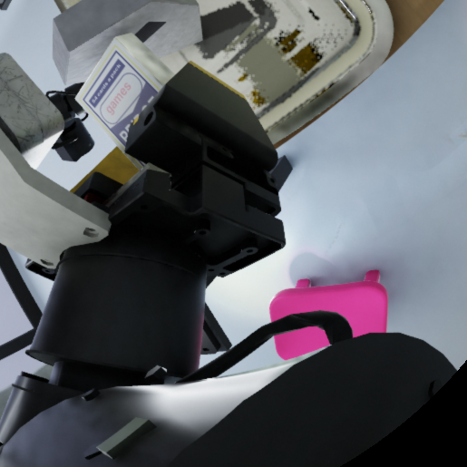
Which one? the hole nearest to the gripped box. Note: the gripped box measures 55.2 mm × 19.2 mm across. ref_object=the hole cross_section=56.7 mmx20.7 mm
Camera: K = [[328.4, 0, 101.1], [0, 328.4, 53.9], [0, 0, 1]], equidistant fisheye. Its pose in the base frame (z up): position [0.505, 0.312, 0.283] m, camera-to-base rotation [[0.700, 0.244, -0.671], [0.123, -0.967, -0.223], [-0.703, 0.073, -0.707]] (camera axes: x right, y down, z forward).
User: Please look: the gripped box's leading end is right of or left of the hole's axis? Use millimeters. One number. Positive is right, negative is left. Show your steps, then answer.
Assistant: Leading end at (101, 66), hole at (130, 46)
Gap along the axis ≈ 8.3 mm
Pushed straight in, it lands at (95, 55)
Its miss has a component of 34.9 px left
Scale that way ≈ 1.52 px/mm
Offset = 34.9 / 1.52 = 23.0 mm
So: -23.0
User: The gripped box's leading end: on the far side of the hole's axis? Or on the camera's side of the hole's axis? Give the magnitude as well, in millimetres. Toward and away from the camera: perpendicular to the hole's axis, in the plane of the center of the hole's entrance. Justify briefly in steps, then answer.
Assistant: Leading end at (101, 66), hole at (130, 46)
Gap along the axis ≈ 8.3 mm
Pushed straight in, it lands at (95, 55)
Its miss has a component of 8.7 px towards the camera
Scale that way ≈ 0.51 px/mm
Offset = 8.7 / 0.51 = 17.1 mm
So: 17.1 mm to the camera's side
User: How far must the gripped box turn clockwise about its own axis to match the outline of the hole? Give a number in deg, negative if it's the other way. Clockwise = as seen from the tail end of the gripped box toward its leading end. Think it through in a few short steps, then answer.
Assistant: Across its leading end, its midline runs from (82, 94) to (123, 33)
Matched to the hole, that would run from (83, 94) to (122, 33)
So it's rolled about 1° clockwise
So: -1
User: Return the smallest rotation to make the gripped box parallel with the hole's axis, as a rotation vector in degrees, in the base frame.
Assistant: [-7, -7, -12]
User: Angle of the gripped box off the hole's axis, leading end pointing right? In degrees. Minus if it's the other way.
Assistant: -16
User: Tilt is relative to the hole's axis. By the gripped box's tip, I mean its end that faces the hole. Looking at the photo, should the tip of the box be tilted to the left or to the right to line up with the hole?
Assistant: To the right.
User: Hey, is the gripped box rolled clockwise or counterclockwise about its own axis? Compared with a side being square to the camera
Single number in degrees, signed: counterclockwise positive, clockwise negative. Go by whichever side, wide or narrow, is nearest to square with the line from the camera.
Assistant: 36
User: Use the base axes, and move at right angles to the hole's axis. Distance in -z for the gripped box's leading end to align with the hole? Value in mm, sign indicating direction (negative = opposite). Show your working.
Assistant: Move right ≈ 23.0 mm, along [0.53, 0.57, -0.63]
Move away from the camera ≈ 17.0 mm, along [-0.43, -0.46, -0.78]
z: 23.0 × -0.63 + 17.0 × -0.78 = -27.8 mm
So: 27.8
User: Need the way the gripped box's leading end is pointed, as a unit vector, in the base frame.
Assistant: [-0.85, 0.50, 0.17]
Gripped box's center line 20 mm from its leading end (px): (123, 88)
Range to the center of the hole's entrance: 22.5 cm
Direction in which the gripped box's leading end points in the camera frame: [-0.65, -0.68, 0.34]
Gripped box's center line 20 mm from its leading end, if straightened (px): (115, 94)
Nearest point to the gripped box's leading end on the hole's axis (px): (136, 56)
